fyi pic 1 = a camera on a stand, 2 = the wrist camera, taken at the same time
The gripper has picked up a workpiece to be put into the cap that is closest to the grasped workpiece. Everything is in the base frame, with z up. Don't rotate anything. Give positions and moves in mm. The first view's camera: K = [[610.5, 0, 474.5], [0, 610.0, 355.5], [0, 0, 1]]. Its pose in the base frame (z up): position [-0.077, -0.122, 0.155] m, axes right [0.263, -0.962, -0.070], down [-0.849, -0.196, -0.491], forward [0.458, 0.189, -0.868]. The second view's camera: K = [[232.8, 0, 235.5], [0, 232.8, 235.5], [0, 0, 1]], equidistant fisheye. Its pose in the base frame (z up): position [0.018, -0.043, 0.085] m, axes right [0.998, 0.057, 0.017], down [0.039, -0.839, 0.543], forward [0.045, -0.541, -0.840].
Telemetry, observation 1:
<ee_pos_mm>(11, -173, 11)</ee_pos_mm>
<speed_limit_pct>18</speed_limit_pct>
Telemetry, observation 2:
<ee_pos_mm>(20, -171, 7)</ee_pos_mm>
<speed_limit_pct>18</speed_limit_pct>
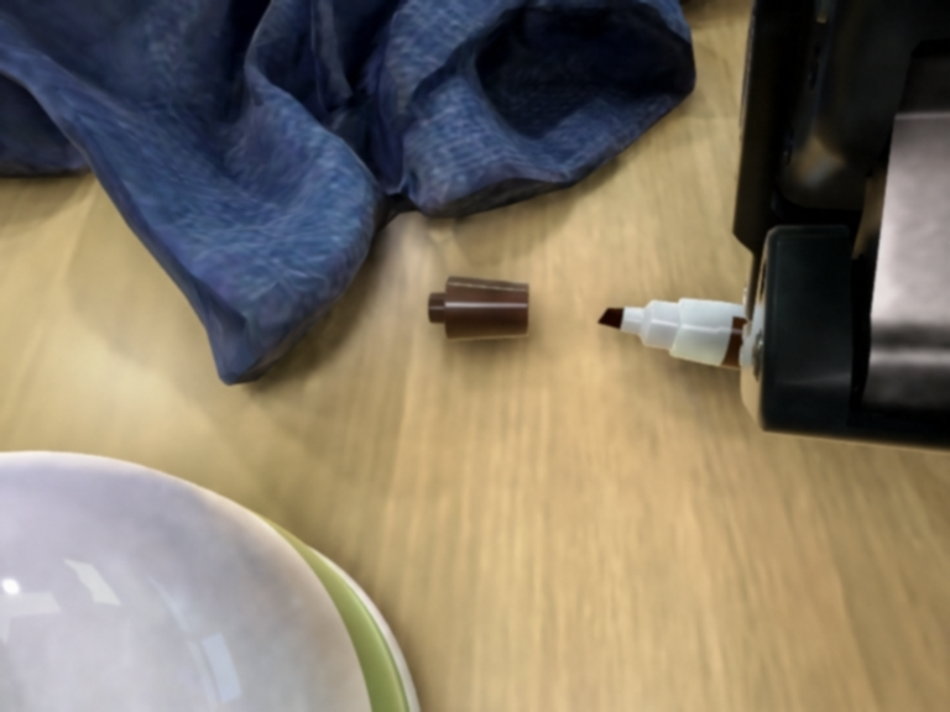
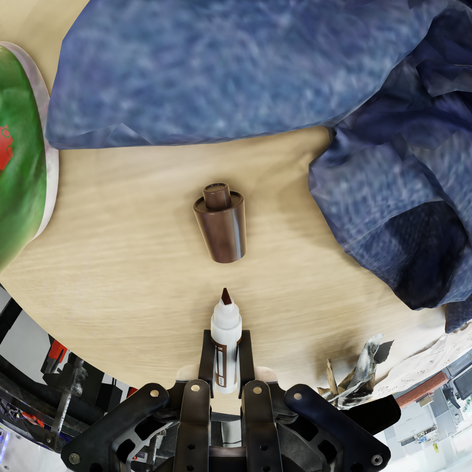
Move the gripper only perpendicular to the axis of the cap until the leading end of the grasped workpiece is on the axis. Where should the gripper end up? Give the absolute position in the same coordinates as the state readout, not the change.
(24, -170, 4)
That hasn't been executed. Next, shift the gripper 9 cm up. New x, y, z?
(20, -171, 97)
